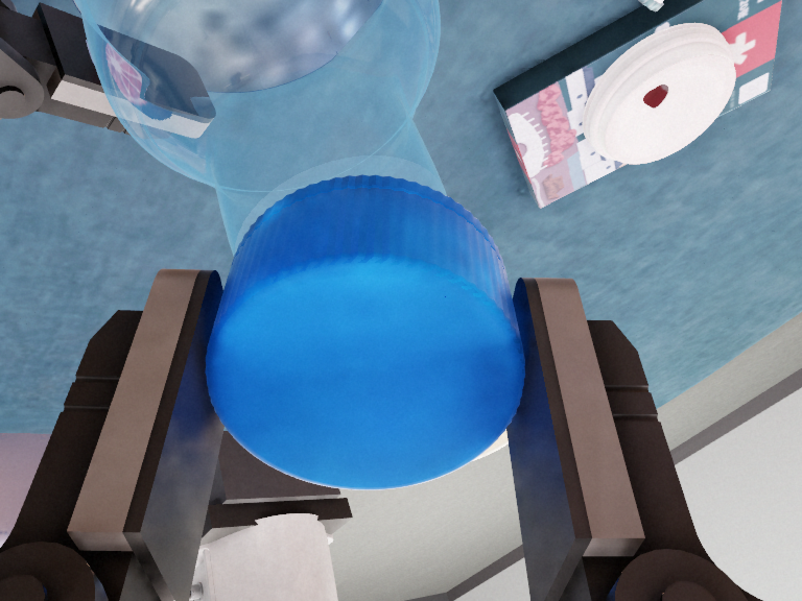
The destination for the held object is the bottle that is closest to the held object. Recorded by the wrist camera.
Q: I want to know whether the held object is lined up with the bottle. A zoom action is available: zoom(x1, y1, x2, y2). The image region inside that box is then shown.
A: zoom(180, 60, 620, 500)
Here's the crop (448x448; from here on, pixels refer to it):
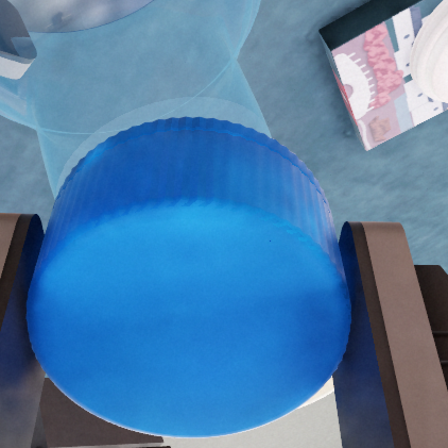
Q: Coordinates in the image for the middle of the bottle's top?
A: [169, 182]
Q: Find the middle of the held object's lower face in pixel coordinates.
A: [192, 242]
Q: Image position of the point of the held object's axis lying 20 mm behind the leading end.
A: [189, 340]
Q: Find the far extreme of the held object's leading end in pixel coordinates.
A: [217, 340]
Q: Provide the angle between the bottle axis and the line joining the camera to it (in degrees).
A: 52°
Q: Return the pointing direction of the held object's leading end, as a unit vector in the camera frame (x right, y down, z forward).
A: [-0.02, -0.60, 0.80]
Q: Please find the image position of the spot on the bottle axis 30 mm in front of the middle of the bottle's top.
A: [232, 356]
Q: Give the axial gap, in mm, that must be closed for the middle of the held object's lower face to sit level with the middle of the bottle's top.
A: 10.0 mm
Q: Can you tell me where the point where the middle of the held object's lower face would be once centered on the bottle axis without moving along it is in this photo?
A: [188, 234]
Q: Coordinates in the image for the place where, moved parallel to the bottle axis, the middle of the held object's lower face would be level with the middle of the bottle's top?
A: [174, 191]
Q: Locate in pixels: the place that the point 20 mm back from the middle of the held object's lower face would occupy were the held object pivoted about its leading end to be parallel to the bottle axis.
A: [237, 362]
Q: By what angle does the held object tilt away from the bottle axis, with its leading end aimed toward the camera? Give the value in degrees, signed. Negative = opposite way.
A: -22
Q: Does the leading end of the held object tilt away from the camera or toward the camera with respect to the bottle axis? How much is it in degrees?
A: Away, 22°
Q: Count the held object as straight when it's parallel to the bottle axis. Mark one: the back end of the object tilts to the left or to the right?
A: left
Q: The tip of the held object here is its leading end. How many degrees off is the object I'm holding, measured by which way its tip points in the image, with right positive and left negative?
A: 13°
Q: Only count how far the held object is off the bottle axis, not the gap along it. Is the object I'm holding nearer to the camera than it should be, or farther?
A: It's farther than it should be.
